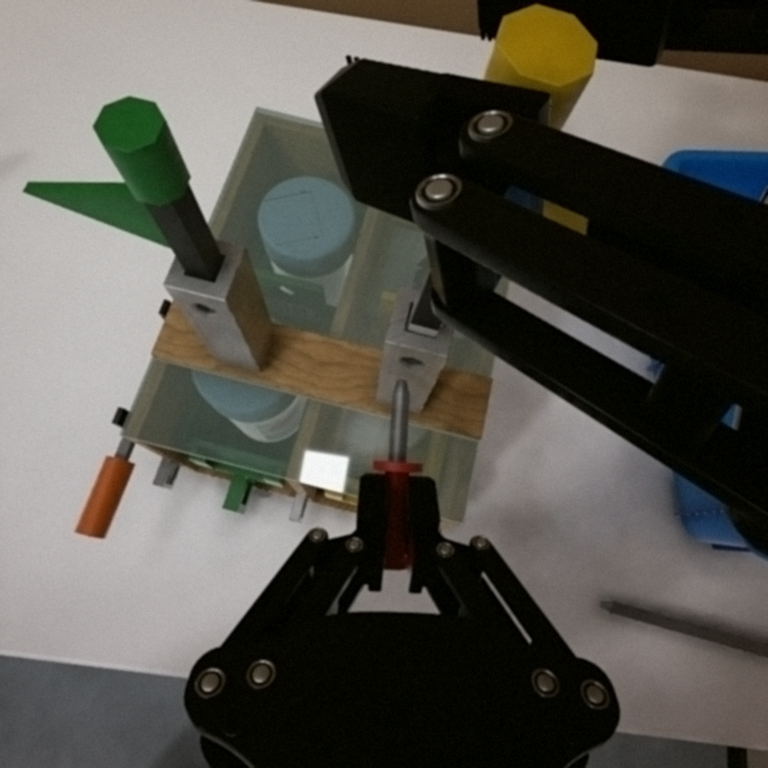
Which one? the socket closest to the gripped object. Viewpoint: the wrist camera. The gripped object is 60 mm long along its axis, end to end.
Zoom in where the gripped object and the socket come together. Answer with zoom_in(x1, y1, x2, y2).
zoom_in(330, 320, 470, 460)
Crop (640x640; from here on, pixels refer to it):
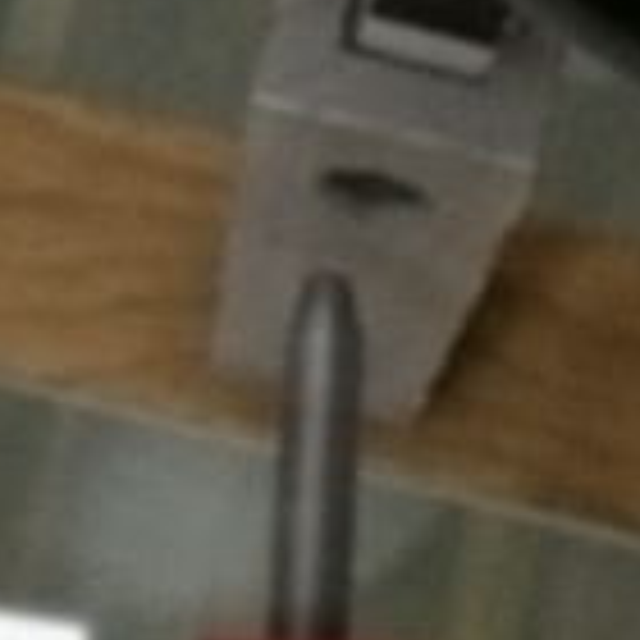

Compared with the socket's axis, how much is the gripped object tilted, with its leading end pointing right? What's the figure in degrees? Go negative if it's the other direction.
-11

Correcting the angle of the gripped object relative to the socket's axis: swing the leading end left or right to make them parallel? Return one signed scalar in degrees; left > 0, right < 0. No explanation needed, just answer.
-11

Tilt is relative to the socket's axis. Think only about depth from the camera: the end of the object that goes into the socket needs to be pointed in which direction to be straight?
Away from the camera

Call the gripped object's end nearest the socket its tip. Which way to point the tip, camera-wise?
Away from the camera.

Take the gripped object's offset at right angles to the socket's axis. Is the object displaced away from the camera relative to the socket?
Yes

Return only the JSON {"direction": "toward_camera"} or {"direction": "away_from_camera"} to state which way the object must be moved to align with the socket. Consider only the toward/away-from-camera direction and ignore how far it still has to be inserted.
{"direction": "toward_camera"}
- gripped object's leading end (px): (328, 274)
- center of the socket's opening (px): (373, 194)
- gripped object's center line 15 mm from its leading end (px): (316, 480)
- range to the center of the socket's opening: 17.0 cm
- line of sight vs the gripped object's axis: 82 degrees
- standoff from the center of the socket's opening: 4.6 mm
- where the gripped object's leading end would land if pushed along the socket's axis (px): (342, 217)
